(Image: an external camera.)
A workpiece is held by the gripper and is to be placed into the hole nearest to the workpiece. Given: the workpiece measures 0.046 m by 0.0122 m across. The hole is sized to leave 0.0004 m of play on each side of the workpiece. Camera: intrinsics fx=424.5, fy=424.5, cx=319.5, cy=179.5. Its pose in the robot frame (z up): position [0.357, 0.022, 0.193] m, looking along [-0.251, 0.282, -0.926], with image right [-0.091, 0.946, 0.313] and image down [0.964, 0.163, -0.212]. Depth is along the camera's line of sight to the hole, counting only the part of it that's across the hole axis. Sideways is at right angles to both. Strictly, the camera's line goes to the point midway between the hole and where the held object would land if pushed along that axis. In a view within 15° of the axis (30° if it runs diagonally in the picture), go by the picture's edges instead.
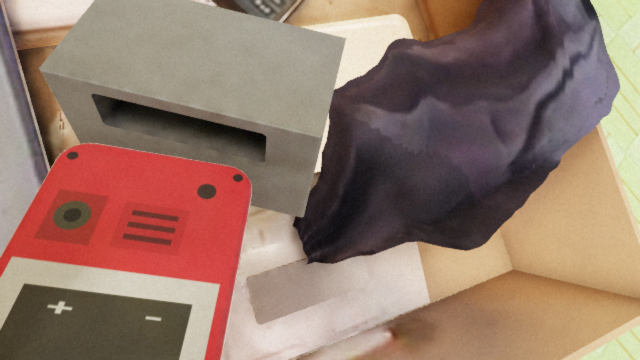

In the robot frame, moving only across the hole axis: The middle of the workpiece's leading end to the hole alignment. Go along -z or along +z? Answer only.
+z
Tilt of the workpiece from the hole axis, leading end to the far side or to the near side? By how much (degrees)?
7° to the far side
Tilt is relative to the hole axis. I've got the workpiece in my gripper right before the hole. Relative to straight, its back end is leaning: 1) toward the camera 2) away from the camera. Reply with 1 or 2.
1
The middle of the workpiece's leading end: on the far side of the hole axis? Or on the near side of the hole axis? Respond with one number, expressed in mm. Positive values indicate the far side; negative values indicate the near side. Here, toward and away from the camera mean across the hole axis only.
1.6
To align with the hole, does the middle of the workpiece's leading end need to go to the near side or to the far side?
near side
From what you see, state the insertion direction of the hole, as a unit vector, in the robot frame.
[-0.94, 0.20, -0.28]
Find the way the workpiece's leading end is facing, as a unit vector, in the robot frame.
[-0.92, 0.09, -0.38]
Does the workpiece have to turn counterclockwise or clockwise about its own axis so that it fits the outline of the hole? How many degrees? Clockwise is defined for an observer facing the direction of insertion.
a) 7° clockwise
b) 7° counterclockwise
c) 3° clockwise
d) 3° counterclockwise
d
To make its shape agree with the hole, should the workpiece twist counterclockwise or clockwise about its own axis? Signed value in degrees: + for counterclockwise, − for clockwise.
3
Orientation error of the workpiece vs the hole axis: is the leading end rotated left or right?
left
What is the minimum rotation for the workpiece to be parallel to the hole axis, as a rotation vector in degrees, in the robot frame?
[3, 6, -5]
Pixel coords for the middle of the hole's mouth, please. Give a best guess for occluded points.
(181, 129)
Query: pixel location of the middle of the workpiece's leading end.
(166, 167)
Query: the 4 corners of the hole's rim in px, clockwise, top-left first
(89, 92), (266, 134), (264, 163), (104, 124)
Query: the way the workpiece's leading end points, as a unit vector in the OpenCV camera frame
[0.05, -0.79, 0.61]
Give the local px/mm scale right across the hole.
3.9
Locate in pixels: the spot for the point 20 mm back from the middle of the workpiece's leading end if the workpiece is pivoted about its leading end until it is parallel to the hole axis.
(133, 235)
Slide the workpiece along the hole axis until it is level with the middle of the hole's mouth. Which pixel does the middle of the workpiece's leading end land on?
(182, 133)
